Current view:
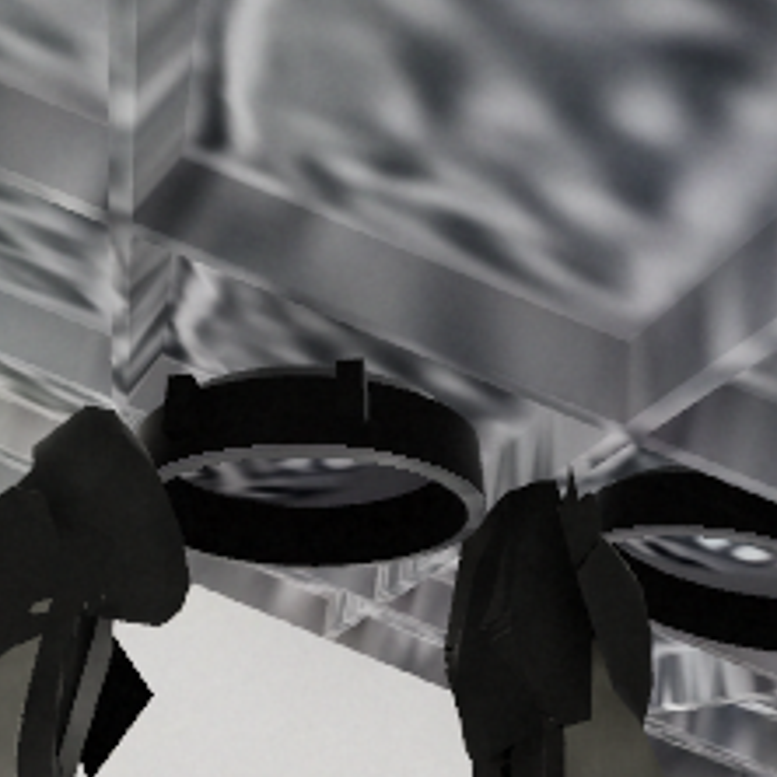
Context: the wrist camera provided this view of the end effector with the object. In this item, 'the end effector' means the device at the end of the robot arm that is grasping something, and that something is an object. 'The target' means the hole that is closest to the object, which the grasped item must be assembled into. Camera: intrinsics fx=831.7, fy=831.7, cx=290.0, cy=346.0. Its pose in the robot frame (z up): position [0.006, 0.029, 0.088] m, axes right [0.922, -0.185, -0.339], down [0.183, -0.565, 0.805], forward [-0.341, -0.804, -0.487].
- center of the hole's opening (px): (324, 416)
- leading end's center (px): (306, 437)
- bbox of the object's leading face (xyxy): [148, 359, 466, 494]
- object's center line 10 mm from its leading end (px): (305, 506)
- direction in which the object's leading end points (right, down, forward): [0.02, -0.86, 0.51]
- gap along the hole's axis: 9.2 mm
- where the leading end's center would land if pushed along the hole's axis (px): (327, 382)
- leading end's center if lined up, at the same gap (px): (304, 467)
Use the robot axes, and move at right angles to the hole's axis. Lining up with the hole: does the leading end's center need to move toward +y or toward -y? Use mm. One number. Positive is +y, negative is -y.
-10.6
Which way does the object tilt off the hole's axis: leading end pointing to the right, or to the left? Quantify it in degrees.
18° left
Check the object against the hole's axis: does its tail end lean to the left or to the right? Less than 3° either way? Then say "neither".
right
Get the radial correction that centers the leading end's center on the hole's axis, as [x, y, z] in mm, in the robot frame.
[-2.2, -10.6, 0.0]
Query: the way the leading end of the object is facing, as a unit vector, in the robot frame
[-0.31, 0.07, -0.95]
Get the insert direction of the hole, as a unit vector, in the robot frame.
[0.00, 0.00, -1.00]
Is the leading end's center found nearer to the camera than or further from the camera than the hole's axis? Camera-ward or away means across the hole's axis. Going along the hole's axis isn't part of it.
nearer
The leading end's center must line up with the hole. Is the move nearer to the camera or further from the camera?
further
